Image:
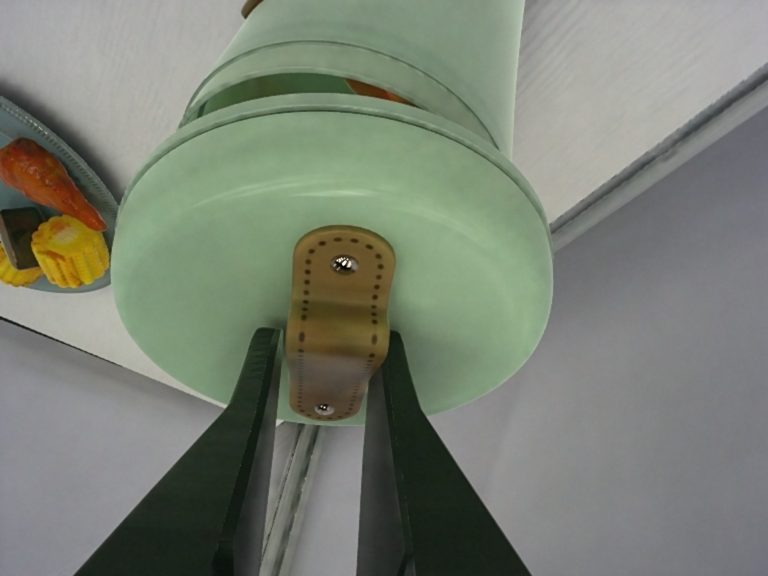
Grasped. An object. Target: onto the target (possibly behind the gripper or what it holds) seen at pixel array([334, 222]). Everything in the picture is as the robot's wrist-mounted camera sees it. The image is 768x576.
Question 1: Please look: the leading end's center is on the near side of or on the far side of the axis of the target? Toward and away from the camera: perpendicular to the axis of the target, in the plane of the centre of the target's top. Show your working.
Leading end at [338, 273], target at [334, 222]
Gap along the axis ≈ 25.4 mm
Pushed straight on, it lands at [358, 208]
Its miss has a component of 20.6 px to the near side
Scale that way ≈ 2.29 px/mm
Offset = 20.6 / 2.29 = 9.0 mm
Final answer: Near side
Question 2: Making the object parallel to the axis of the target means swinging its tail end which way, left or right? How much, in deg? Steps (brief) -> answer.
Leading end at [338, 273]
30 mm back along its center line: [331, 370]
If it were straight, that would be at [310, 367]
The difference has a component of 20.7 px right
At about 4.19 px/mm, that's 20.7 / 4.19 = 4.9 mm
Its tail end leans asin(4.9 / 30) = 9° that way, so its leading end points left
Final answer: 9° left
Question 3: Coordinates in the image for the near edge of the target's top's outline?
[376, 79]
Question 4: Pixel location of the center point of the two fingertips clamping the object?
[330, 378]
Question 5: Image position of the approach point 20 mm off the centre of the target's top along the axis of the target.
[317, 271]
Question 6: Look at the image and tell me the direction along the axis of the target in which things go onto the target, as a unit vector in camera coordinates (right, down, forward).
[0.18, -0.77, 0.61]
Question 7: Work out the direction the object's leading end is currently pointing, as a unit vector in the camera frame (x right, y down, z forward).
[0.01, -0.79, 0.61]
